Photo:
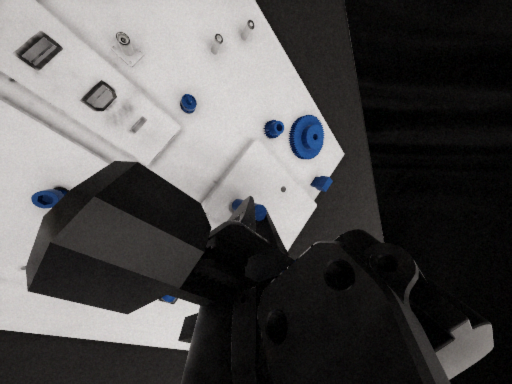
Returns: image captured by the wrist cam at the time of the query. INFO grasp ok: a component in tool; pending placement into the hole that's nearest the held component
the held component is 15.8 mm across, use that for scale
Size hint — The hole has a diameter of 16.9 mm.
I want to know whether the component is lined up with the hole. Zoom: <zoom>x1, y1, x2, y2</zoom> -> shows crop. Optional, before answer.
<zoom>200, 160, 300, 260</zoom>
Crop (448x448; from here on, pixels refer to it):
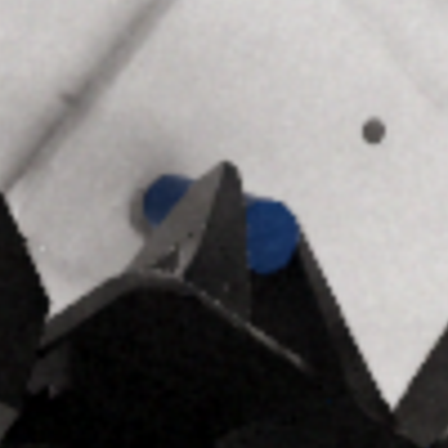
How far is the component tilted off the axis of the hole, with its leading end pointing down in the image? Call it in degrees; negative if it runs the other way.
+6
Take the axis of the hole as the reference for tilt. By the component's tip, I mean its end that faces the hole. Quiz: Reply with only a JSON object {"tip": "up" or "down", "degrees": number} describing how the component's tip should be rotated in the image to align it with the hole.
{"tip": "up", "degrees": 6}
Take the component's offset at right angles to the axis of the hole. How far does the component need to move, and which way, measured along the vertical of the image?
3.0 mm toward the bottom
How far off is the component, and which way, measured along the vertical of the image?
3.0 mm toward the top
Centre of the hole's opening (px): (159, 211)
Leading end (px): (169, 203)
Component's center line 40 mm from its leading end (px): (245, 229)
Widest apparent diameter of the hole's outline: 64 px
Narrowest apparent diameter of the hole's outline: 56 px
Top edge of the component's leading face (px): (167, 173)
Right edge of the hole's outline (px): (188, 206)
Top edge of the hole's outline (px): (158, 180)
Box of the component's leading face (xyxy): [141, 173, 196, 232]
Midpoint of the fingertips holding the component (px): (240, 196)
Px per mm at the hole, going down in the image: 3.5
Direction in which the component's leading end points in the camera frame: [-0.51, -0.07, 0.86]
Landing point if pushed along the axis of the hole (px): (164, 199)
